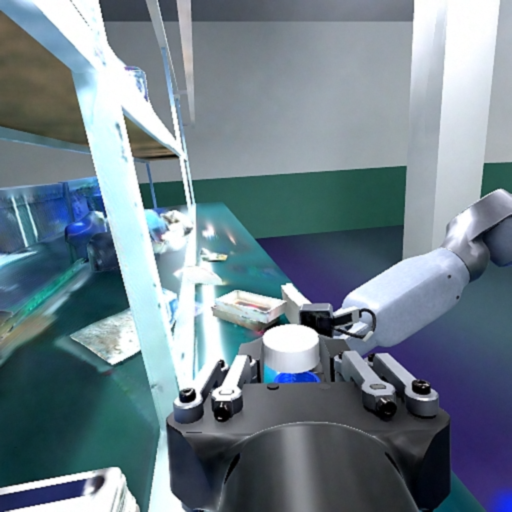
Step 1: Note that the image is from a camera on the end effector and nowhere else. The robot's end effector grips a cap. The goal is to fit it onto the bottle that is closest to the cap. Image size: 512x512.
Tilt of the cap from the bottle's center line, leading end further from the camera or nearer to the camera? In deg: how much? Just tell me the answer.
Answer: 1 degree nearer

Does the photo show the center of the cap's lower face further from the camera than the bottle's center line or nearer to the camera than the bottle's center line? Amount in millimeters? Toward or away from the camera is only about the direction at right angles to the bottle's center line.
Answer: 5.5 mm further

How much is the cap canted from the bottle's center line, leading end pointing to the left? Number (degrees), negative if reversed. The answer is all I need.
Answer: 0
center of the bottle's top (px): (296, 382)
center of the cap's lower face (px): (291, 357)
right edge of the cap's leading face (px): (320, 357)
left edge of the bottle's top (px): (273, 382)
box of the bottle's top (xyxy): [273, 368, 320, 397]
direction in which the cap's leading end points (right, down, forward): [0.06, 0.97, 0.23]
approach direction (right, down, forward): [0.06, 0.97, 0.25]
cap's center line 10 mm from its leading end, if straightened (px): (290, 343)
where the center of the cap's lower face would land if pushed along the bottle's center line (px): (292, 377)
